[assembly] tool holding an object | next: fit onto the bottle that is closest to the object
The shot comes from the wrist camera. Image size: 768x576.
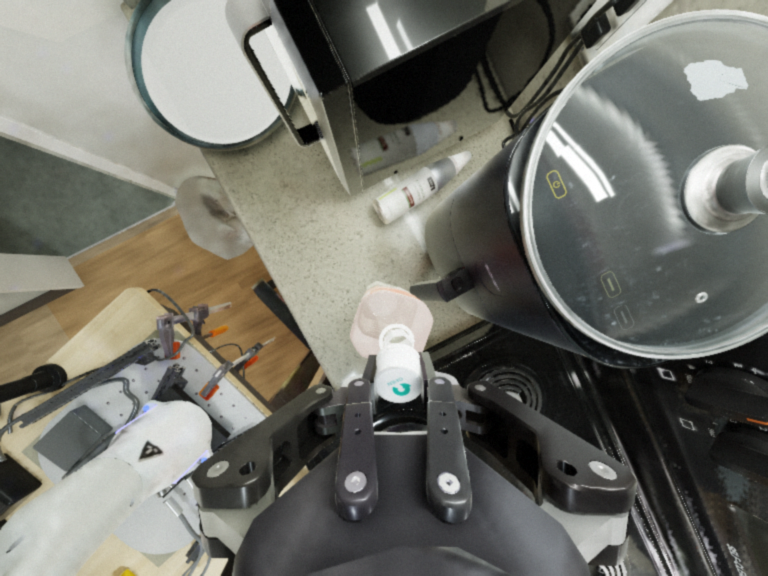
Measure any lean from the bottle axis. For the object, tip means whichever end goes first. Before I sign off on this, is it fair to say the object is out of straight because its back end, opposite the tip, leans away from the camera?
Yes

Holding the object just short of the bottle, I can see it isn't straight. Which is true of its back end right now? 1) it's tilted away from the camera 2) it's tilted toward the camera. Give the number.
1

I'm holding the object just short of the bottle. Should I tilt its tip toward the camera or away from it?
Away from the camera.

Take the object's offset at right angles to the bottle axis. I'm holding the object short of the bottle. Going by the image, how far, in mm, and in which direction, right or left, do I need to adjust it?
3.7 mm, right

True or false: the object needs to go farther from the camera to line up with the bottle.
True

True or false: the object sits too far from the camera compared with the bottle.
False

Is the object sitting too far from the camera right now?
No

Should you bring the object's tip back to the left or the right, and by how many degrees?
The left, 9.1°

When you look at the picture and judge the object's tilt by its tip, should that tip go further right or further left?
The tip should go further left.
